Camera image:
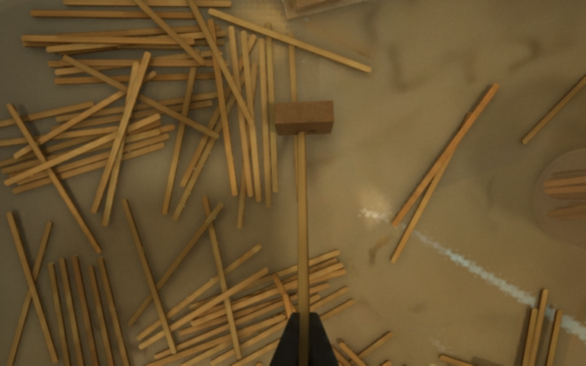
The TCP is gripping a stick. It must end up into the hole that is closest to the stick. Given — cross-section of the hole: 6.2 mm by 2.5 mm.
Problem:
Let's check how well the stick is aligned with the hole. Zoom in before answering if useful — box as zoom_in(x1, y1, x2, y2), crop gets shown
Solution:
zoom_in(250, 100, 350, 200)
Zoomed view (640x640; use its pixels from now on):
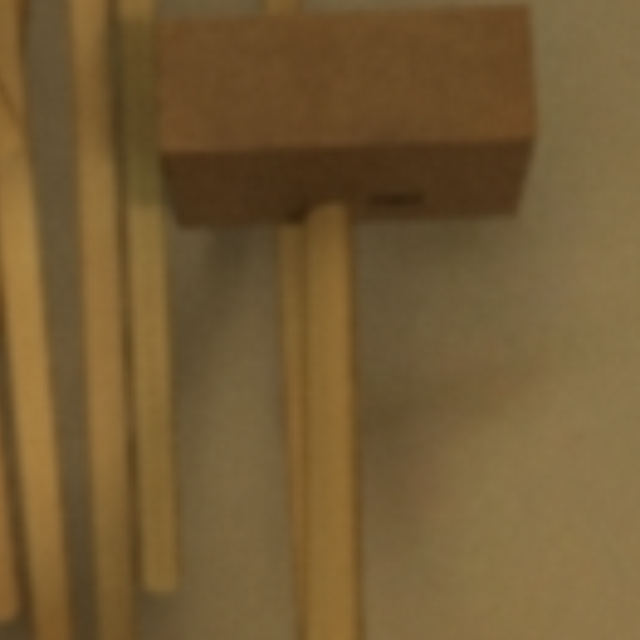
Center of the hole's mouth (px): (397, 199)
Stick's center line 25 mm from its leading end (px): (331, 379)
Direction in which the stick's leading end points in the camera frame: [0.01, -0.78, 0.63]
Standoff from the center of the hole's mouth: 2.7 mm
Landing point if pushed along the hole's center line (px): (328, 185)
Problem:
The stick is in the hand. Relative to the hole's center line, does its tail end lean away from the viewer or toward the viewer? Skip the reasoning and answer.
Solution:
Toward
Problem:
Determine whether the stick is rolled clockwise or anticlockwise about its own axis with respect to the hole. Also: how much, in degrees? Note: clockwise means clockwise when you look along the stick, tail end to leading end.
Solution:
Hard to tell from this view: probably between 6.0° clockwise and 43.0° anticlockwise. A closer look or another angle would help.
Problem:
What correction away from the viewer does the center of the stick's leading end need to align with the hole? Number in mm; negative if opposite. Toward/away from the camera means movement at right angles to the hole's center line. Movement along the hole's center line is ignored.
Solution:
4.6
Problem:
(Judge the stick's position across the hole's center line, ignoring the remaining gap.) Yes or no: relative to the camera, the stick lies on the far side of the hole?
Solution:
No
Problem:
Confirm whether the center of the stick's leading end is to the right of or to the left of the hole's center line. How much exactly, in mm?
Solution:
Left, 7.4 mm
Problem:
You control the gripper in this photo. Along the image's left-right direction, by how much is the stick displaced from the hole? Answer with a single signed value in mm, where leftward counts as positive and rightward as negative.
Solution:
+7.4 mm
